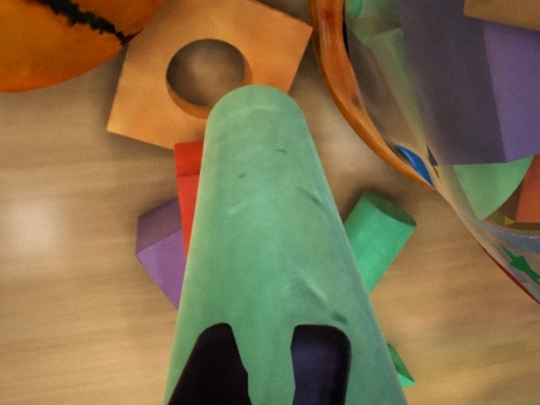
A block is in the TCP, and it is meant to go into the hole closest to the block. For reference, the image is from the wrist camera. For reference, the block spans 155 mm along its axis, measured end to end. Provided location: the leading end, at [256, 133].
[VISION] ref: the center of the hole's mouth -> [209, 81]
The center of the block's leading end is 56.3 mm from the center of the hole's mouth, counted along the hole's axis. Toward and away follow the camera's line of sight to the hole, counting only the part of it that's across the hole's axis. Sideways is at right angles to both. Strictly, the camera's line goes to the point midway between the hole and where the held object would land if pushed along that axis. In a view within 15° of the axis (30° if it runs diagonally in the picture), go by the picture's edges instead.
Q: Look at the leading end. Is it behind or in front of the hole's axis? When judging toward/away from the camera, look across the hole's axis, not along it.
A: behind

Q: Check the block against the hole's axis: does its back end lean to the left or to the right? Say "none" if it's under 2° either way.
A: left

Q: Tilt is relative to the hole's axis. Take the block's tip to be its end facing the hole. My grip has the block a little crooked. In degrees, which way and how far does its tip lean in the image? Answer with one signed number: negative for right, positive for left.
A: -8°

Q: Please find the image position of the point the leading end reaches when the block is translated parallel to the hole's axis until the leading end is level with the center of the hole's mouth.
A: [234, 91]

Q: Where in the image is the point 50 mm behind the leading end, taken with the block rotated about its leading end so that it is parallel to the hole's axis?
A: [288, 194]
